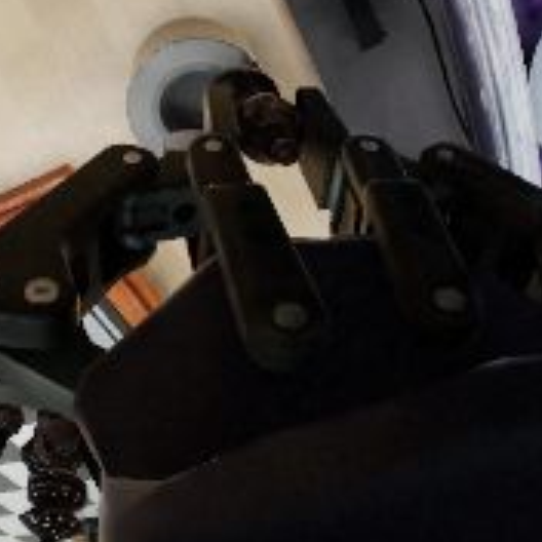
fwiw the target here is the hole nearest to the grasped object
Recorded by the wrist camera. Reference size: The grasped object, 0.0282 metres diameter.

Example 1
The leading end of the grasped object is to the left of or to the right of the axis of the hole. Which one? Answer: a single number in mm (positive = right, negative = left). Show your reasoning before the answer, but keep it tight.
Leading end at (239, 103), hole at (198, 108)
Gap along the axis ≈ 6.2 mm
Pushed straight in, it lands at (237, 96)
Its miss has a component of 40.3 px right
Scale that way ≈ 2.64 px/mm
Offset = 40.3 / 2.64 = 15.3 mm
Final answer: 15.3
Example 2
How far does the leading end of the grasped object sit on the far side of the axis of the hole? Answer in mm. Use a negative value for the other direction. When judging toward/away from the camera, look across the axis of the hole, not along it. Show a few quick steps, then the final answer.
Leading end at (239, 103), hole at (198, 108)
Gap along the axis ≈ 6.2 mm
Pushed straight in, it lands at (237, 96)
Its miss has a component of 0.6 px to the near side
Scale that way ≈ 2.42 px/mm
Offset = 0.6 / 2.42 = 0.2 mm
Final answer: -0.2
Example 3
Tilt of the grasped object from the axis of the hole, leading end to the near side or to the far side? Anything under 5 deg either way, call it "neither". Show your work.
If it were straight, the grasped object would be seen about 24° from end-on
It's seen about 15° from end-on
Its back end leans 24 - 15 = 9° to the near side, so its leading end points to the far side
Final answer: far side
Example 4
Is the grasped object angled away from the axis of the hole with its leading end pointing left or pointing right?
left
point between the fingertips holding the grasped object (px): (260, 113)
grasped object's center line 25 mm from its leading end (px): (253, 117)
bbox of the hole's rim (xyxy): [158, 70, 238, 144]
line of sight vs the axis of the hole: 23 deg
